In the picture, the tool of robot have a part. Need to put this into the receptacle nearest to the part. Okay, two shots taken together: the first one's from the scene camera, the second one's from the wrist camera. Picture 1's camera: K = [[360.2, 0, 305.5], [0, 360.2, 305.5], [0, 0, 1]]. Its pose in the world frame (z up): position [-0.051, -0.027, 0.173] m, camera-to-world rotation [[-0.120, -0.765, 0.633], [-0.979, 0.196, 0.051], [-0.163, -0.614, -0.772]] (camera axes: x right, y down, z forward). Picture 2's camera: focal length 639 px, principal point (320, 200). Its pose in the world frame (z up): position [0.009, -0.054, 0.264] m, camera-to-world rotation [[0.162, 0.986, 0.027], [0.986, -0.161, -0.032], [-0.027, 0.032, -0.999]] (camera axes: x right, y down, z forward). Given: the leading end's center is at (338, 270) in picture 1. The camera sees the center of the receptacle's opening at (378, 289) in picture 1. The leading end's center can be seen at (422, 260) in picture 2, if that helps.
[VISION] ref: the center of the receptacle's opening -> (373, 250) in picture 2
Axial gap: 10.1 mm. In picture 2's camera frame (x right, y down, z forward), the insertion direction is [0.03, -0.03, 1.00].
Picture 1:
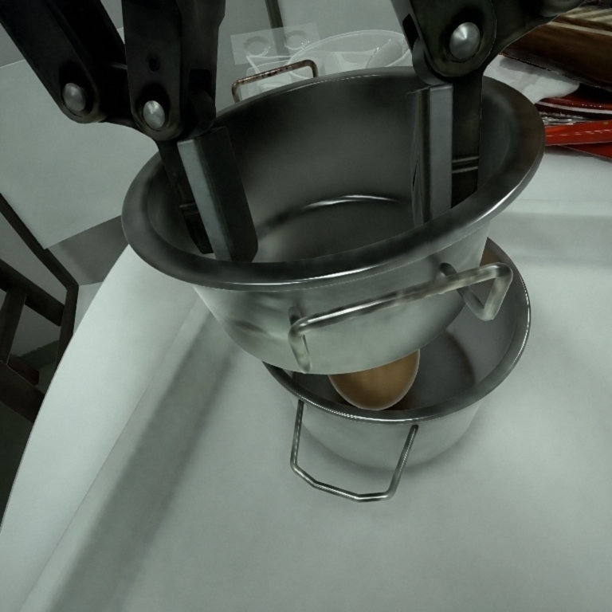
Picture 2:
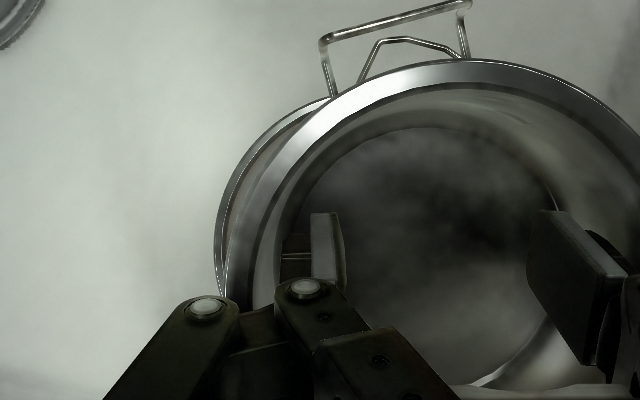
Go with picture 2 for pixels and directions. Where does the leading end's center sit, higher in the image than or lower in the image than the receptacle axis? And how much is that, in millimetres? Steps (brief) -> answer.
Leading end at (422, 260), receptacle at (373, 250)
Gap along the axis ≈ 10.1 mm
Pushed straight in, it lands at (418, 256)
Its miss has a component of 5.1 px down in the image
Scale that way ≈ 3.34 px/mm
Offset = 5.1 / 3.34 = 1.5 mm
=> 1.5 mm lower
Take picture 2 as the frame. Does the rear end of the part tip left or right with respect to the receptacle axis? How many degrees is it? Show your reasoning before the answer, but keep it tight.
Leading end at (422, 260)
30 mm back along its center line: (446, 284)
If it were straight, that would be at (440, 276)
The difference has a component of 6.2 px right
At about 4.26 px/mm, that's 6.2 / 4.26 = 1.5 mm
Its rear end leans asin(1.5 / 30) = 3° that way, so its leading end points left
=> 3 degrees right
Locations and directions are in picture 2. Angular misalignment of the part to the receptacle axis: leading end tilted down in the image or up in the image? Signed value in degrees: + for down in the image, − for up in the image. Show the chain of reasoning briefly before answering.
Leading end at (422, 260)
30 mm back along its center line: (446, 284)
If it were straight, that would be at (440, 276)
The difference has a component of 7.5 px down in the image
At about 4.22 px/mm, that's 7.5 / 4.22 = 1.8 mm
Its rear end leans asin(1.8 / 30) = 3° that way, so its leading end points up in the image
=> -3
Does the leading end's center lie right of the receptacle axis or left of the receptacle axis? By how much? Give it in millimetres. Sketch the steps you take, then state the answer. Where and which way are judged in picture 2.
Leading end at (422, 260), receptacle at (373, 250)
Gap along the axis ≈ 10.1 mm
Pushed straight in, it lands at (418, 256)
Its miss has a component of 45.4 px right
Scale that way ≈ 3.36 px/mm
Offset = 45.4 / 3.36 = 13.5 mm
=> 13.5 mm right
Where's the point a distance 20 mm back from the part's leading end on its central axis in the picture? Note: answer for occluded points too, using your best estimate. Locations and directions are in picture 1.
(328, 222)
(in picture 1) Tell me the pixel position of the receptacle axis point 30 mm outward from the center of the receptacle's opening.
(377, 223)
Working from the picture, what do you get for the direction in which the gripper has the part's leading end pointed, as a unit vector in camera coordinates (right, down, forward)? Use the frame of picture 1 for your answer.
[0.21, 0.66, 0.73]
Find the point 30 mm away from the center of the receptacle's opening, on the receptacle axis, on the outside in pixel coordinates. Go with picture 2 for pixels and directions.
(379, 264)
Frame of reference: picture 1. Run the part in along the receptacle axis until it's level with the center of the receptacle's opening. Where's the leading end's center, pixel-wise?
(340, 289)
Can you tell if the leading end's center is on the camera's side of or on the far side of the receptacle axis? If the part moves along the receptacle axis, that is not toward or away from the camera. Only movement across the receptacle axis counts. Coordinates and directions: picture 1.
Far side
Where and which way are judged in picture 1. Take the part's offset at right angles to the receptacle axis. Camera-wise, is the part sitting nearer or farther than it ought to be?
farther
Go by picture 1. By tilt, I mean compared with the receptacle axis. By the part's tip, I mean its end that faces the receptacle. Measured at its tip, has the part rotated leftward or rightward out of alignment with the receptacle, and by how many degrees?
Rightward, 3°
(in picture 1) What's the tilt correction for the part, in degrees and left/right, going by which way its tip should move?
3° left
